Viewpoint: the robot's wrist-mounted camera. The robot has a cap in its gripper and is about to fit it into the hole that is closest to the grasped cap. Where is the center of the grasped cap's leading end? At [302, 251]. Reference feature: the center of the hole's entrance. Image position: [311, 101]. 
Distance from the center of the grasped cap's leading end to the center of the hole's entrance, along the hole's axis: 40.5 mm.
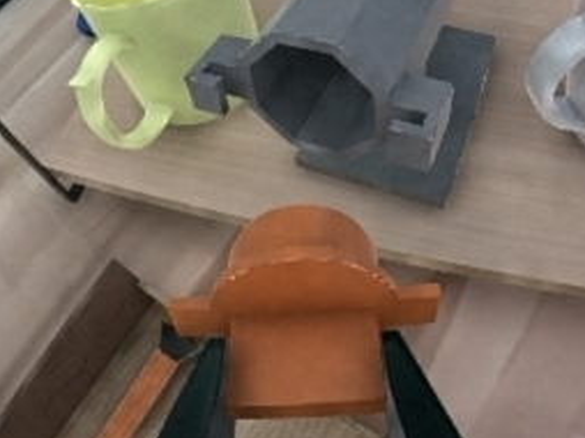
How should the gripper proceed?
Swing the cap's back end 20° left and 21° away from the camera, pivoting on its leading end. Shift the cap 19 mm left and 7 mm toward the camera. Then guide it straight in.
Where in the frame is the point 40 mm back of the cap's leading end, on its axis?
[306, 386]
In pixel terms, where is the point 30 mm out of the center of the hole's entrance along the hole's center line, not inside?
[264, 176]
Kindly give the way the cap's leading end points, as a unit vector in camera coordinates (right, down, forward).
[-0.05, -0.63, 0.78]
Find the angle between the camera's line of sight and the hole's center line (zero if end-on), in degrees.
51°
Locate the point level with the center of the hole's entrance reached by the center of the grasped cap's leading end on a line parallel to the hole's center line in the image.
[358, 144]
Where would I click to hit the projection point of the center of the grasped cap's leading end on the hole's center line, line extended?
[246, 206]
